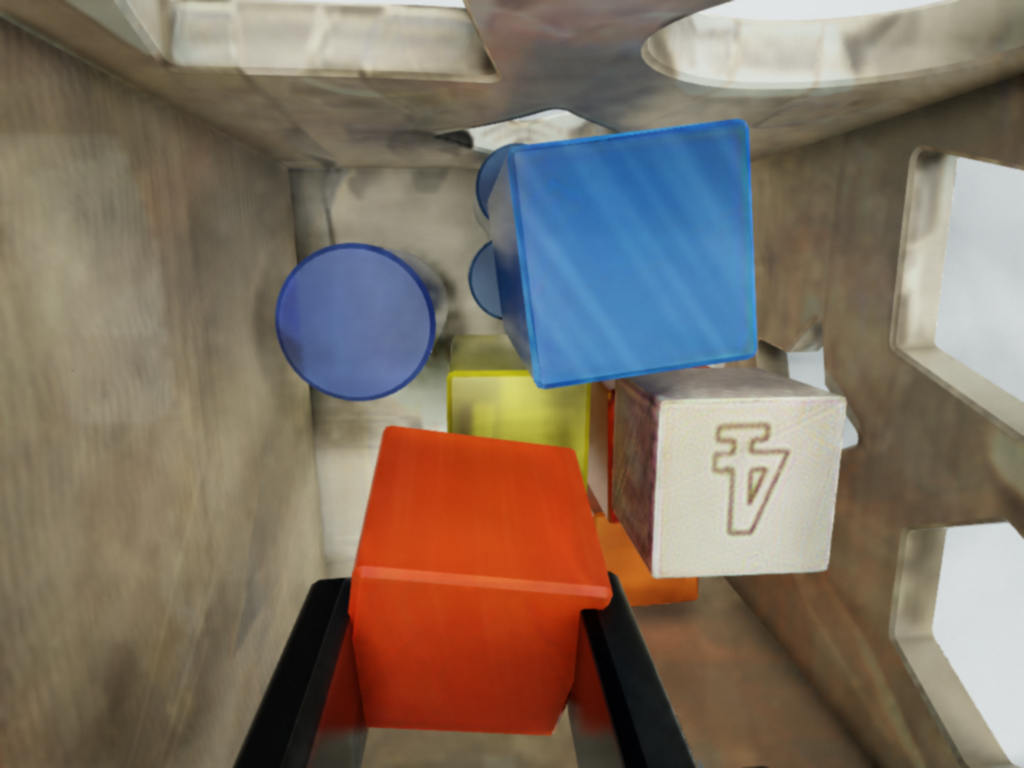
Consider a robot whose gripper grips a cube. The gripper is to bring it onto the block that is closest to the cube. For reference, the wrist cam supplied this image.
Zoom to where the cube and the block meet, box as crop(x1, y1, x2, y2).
crop(160, 238, 690, 768)
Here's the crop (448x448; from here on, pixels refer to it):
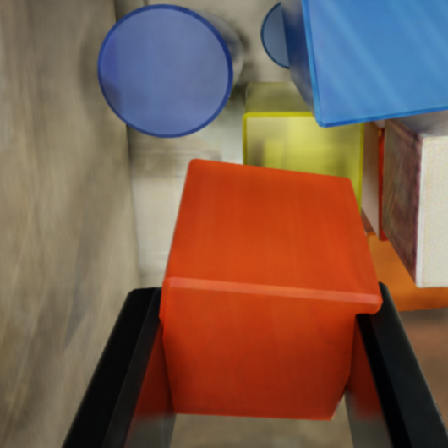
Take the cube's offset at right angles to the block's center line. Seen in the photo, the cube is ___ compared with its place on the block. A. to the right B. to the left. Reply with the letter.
B
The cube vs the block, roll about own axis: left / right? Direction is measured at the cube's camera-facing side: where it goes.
Right
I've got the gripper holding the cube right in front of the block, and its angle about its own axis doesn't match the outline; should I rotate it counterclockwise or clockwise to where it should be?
Rotate it 10° counterclockwise.
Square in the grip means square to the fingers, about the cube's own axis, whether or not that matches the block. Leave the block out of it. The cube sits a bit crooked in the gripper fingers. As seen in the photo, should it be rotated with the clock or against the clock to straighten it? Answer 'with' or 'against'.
against
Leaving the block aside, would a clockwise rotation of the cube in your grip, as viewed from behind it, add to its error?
Yes
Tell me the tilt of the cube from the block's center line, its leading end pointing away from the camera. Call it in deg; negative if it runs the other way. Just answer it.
-18
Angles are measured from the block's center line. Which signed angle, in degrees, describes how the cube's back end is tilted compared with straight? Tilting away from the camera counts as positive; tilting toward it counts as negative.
+18°
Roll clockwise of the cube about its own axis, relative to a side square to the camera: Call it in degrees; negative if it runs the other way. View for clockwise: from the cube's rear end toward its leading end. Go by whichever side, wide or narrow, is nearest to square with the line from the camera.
10
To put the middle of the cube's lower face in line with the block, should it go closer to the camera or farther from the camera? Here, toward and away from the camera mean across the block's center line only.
Closer
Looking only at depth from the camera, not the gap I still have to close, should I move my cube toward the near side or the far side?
Toward the near side.
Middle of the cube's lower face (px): (259, 227)
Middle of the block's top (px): (303, 172)
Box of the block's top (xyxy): [241, 111, 366, 230]
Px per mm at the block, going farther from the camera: 4.1
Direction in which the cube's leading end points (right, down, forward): [-0.07, -0.50, 0.86]
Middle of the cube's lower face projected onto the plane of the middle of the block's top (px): (259, 187)
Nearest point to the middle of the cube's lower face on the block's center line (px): (314, 209)
